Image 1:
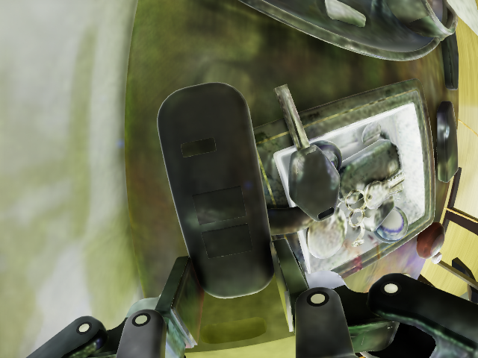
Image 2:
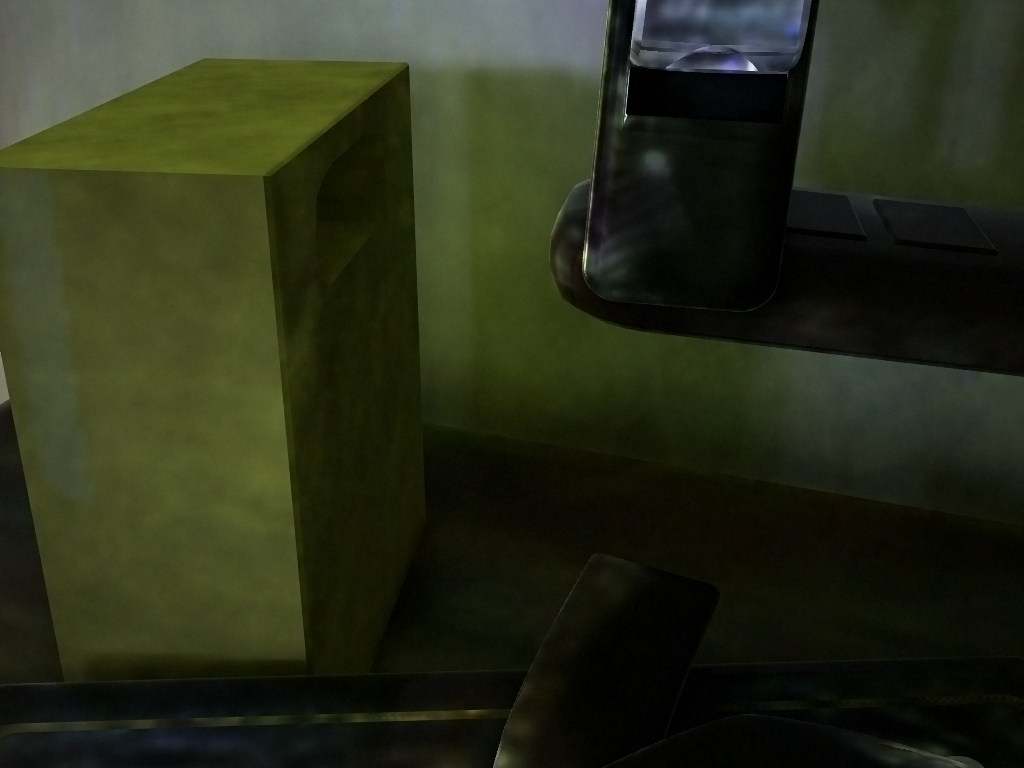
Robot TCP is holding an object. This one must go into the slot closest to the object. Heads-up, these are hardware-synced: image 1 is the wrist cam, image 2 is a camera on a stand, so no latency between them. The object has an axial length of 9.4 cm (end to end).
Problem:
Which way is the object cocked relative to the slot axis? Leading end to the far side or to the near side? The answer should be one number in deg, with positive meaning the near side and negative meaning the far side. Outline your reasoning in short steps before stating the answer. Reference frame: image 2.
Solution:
If it were straight, the object would be seen about 85° from end-on
It's seen about 86° from end-on
Its tail end leans 86 - 85 = 1° to the far side, so its leading end points to the near side
Final answer: +1
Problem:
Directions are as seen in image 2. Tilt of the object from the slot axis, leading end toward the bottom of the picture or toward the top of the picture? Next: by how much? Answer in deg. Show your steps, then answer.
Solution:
Leading end at (553, 234)
50 mm back along its center line: (944, 278)
If it were straight, that would be at (950, 249)
The difference has a component of 29.1 px toward the bottom of the picture
At about 7.99 px/mm, that's 29.1 / 7.99 = 3.6 mm
Its tail end leans asin(3.6 / 50) = 4° that way, so its leading end points toward the top of the picture
Final answer: 4° up
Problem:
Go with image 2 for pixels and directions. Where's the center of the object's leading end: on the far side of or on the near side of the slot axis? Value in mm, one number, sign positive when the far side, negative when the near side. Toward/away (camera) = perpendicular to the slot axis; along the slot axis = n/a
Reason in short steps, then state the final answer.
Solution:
Image 2: leading end at (553, 234), slot at (353, 200)
Image 1: leading end at (240, 292), slot at (233, 331)
Let g be the gap along the axis, d the offset away from image 2's camera, and s the offset downward in image 2
s ≈ 3.6 mm
In image 2 it looks 25.8 mm out along the axis: 0.97 g + 0.25 d = 25.8
In image 1 it looks 9.6 mm across the axis (right is positive): -0.89 d + 0.46 s = 9.6
Solving: g = 28.9 mm, d = -8.9 mm
Final answer: -8.9
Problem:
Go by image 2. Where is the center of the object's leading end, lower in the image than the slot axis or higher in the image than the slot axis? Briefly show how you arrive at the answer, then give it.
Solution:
Leading end at (553, 234), slot at (353, 200)
Gap along the axis ≈ 29.1 mm
Pushed straight in, it lands at (336, 226)
Its miss has a component of 26.9 px toward the bottom of the picture
Scale that way ≈ 7.38 px/mm
Offset = 26.9 / 7.38 = 3.6 mm
Final answer: lower
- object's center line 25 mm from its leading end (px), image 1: (230, 248)
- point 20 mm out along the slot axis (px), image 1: (225, 308)
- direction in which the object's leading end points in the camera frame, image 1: [0.19, 0.97, 0.18]
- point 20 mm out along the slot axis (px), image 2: (494, 205)
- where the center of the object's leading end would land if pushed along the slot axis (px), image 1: (249, 326)
